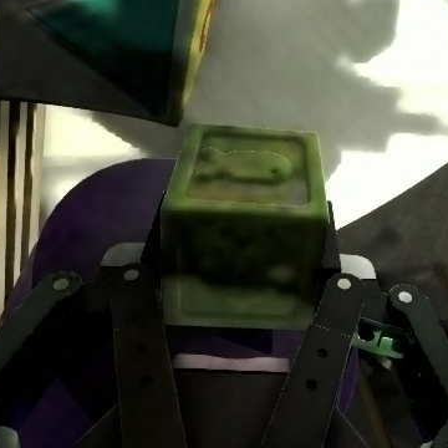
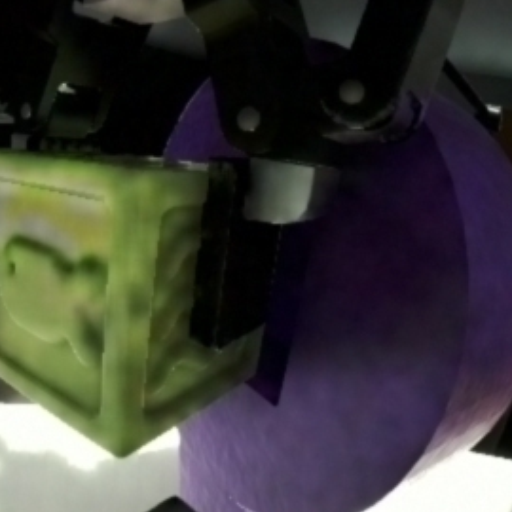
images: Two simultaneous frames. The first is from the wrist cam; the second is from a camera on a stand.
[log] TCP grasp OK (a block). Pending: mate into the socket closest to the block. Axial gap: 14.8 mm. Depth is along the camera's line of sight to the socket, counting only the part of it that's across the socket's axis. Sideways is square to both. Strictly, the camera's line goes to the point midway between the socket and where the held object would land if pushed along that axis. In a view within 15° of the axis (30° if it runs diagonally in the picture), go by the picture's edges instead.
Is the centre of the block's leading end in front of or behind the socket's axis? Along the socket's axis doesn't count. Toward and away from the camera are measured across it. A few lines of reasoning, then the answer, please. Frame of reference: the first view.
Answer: The first view: leading end at [242, 271], socket at [218, 276]
The second view: leading end at [191, 258], socket at [238, 284]
Let g be the gap along the axis, d the offset away from the first view's camera, and s the offset to the right in the first view
s ≈ 6.6 mm
In the first view it looks 7.4 mm out along the axis: 0.71 g + 0.7 d - 0.01 s = 7.4
In the second view it looks -7.7 mm across the axis (down is positive): 0.74 d - 0.67 s = -7.7
Solving: g = 14.9 mm, d = -4.4 mm
=> In front
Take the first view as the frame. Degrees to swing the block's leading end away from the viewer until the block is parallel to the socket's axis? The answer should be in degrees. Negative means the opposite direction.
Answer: -10
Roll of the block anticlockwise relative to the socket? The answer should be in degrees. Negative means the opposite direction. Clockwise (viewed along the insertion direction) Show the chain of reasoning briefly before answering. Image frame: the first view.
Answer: Across its leading end, its midline runs from [177, 268] to [307, 274]
Matched to the socket, that would run from [177, 268] to [307, 274]
So it's rolled about 0°
=> 0
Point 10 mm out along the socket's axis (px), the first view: [229, 262]
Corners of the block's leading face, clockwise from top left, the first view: [188, 222], [304, 228], [310, 332], [162, 327]
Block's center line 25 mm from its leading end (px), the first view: [246, 225]
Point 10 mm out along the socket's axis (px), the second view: [209, 284]
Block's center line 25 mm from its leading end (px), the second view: [130, 270]
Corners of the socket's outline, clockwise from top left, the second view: [205, 181], [317, 209], [277, 408], [185, 333]
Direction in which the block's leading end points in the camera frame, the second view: [0.54, -0.18, 0.82]
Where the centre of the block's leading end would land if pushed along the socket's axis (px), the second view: [233, 258]
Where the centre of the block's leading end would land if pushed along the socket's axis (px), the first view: [226, 293]
